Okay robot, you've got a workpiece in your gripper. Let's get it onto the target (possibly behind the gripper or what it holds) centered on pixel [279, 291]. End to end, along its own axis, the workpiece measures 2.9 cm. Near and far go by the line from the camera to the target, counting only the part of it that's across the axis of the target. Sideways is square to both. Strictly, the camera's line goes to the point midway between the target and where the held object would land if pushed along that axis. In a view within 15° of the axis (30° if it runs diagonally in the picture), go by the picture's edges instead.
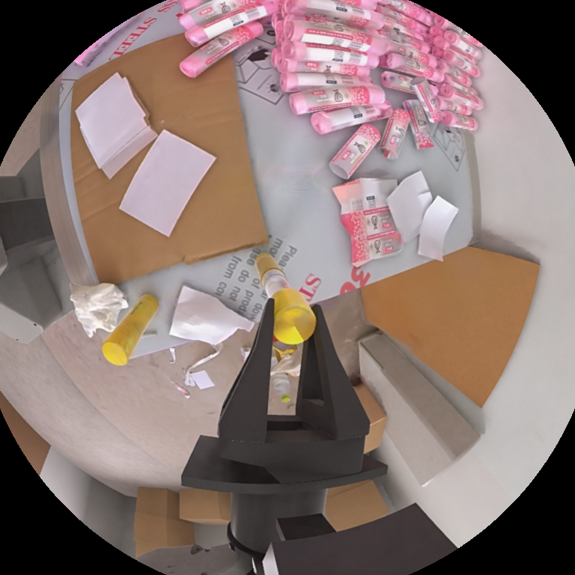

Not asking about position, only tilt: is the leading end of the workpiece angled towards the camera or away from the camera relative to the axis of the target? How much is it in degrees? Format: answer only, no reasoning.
Away, 4°
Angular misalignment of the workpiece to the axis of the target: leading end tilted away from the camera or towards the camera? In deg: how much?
Away, 4°
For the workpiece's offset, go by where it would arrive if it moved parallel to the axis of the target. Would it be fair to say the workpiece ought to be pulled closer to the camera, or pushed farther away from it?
pushed
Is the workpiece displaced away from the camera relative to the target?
No
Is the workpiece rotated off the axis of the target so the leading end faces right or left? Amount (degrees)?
Right, 3°
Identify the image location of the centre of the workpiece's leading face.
[287, 305]
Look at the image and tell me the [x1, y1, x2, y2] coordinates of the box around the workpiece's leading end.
[268, 288, 305, 322]
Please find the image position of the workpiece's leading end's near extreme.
[279, 290]
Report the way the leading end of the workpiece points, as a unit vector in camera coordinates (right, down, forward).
[-0.15, -0.32, 0.94]
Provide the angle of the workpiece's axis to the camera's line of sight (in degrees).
25°
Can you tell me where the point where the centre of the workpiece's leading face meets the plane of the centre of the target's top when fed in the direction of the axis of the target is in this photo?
[278, 288]
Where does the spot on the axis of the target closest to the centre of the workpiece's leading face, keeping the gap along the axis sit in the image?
[288, 310]
